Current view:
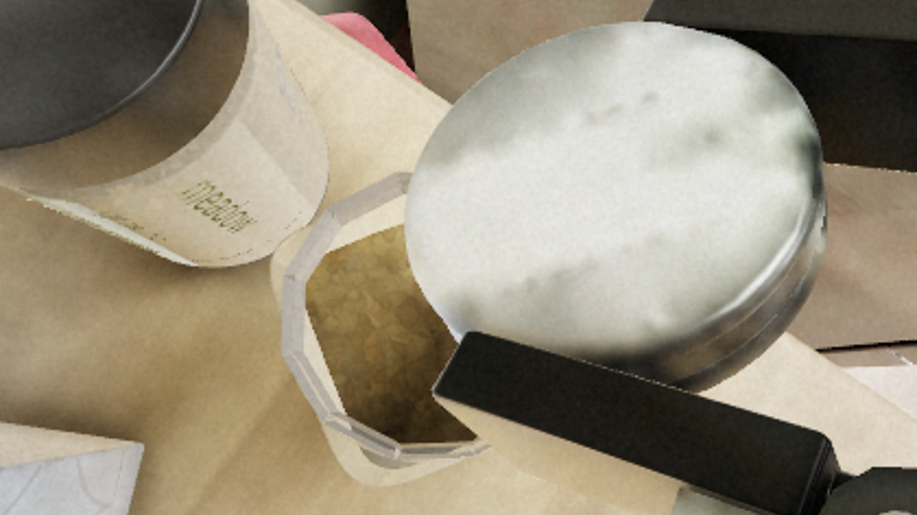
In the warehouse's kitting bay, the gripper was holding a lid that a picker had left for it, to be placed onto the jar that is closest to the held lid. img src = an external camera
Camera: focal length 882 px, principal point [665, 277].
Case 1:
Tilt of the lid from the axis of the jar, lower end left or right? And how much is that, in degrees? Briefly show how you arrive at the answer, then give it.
Lower end at [627, 230]
10 mm back along its center line: [608, 175]
If it were straight, that would be at [645, 213]
The difference has a component of 35.0 px left
At about 9.69 px/mm, that's 35.0 / 9.69 = 3.6 mm
Its back end leans asin(3.6 / 10) = 21° that way, so its lower end points right
Answer: right, 21 degrees
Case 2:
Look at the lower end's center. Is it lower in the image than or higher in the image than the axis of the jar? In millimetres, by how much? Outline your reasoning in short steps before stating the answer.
Lower end at [627, 230], jar at [436, 311]
Gap along the axis ≈ 22.3 mm
Pushed straight on, it lands at [597, 257]
Its miss has a component of 58.2 px up in the image
Scale that way ≈ 7.46 px/mm
Offset = 58.2 / 7.46 = 7.8 mm
Answer: higher, 7.8 mm
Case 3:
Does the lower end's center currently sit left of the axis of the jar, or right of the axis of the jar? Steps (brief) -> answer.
Lower end at [627, 230], jar at [436, 311]
Gap along the axis ≈ 22.3 mm
Pushed straight on, it lands at [597, 257]
Its miss has a component of 160.0 px right
Scale that way ≈ 7.59 px/mm
Offset = 160.0 / 7.59 = 21.1 mm
Answer: right
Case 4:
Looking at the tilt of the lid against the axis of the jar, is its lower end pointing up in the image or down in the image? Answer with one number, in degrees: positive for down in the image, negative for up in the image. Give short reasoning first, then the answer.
Lower end at [627, 230]
10 mm back along its center line: [608, 175]
If it were straight, that would be at [645, 213]
The difference has a component of 39.2 px up in the image
At about 9.64 px/mm, that's 39.2 / 9.64 = 4.1 mm
Its back end leans asin(4.1 / 10) = 24° that way, so its lower end points down in the image
Answer: 24
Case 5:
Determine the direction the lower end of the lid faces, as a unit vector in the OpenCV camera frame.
[0.16, 0.51, 0.84]
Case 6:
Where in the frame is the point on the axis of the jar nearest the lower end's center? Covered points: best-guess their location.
[430, 295]
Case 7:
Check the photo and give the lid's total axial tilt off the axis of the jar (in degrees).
33 degrees
